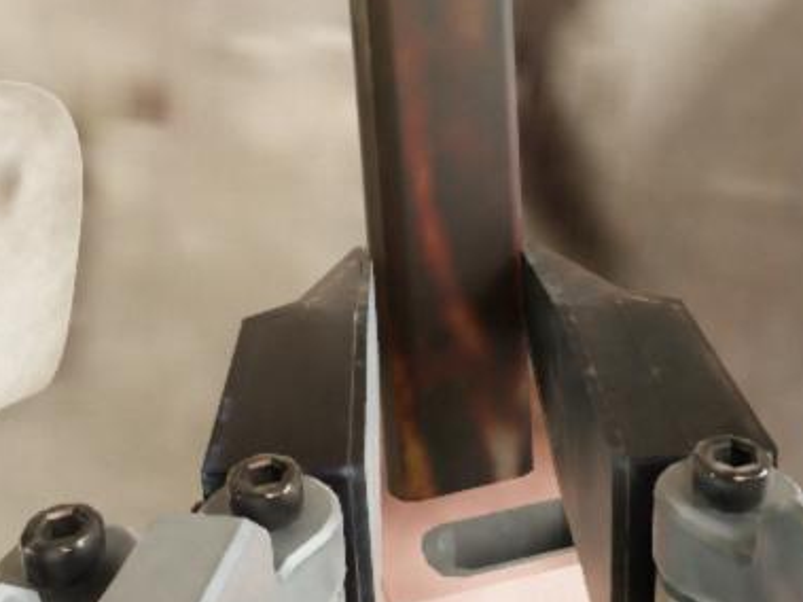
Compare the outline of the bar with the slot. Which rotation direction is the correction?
Clockwise

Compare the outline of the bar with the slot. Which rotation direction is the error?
Counterclockwise

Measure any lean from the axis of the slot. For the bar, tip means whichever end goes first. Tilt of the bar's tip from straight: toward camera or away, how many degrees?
Toward, 5°

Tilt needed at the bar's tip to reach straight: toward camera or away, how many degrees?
Away, 5°

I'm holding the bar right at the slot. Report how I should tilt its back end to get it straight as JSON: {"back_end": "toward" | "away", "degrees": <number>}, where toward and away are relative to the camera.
{"back_end": "toward", "degrees": 5}

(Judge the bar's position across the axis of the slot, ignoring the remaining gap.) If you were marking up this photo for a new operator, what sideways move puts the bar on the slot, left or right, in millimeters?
Right, 7.3 mm

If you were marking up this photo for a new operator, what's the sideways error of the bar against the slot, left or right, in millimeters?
Left, 7.3 mm

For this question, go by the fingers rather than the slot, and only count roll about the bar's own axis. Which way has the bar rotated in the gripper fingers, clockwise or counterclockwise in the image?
Counterclockwise

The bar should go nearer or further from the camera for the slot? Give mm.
Nearer, 6.3 mm.
